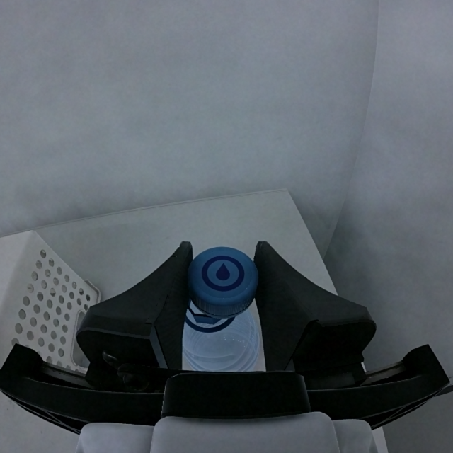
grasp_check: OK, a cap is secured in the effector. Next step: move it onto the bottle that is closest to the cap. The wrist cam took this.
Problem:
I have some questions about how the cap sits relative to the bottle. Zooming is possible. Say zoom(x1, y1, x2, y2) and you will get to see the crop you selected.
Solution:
zoom(160, 250, 290, 380)
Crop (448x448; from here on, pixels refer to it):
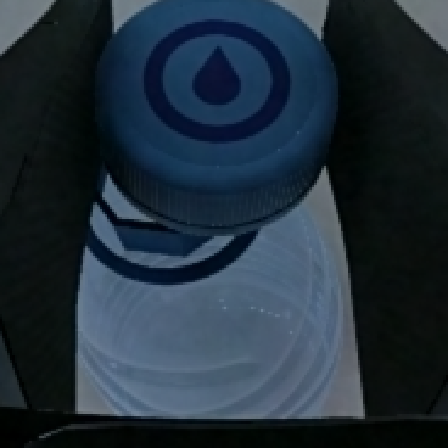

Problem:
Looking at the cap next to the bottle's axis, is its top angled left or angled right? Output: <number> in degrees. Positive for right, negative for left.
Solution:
6

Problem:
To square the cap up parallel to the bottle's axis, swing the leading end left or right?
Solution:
right

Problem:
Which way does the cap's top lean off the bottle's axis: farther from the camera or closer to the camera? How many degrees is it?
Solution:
2 deg closer

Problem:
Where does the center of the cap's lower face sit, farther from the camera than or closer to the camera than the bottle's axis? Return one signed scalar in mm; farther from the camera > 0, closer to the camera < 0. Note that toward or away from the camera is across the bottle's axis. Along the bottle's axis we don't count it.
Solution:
-5.2

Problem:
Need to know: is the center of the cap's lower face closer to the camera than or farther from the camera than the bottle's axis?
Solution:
closer

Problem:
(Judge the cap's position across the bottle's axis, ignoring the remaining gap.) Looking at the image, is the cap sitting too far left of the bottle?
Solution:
No

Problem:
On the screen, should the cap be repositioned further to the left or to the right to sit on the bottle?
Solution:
It should be repositioned further to the left.

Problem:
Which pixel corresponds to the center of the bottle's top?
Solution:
(158, 159)

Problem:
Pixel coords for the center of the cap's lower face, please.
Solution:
(213, 131)

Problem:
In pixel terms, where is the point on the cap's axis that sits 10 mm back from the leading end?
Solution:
(216, 92)

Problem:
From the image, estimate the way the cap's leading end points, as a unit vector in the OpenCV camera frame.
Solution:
[-0.04, 0.70, 0.71]

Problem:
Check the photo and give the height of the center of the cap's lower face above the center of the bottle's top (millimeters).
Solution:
13.5

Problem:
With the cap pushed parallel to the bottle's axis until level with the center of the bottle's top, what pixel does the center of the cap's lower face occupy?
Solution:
(221, 175)
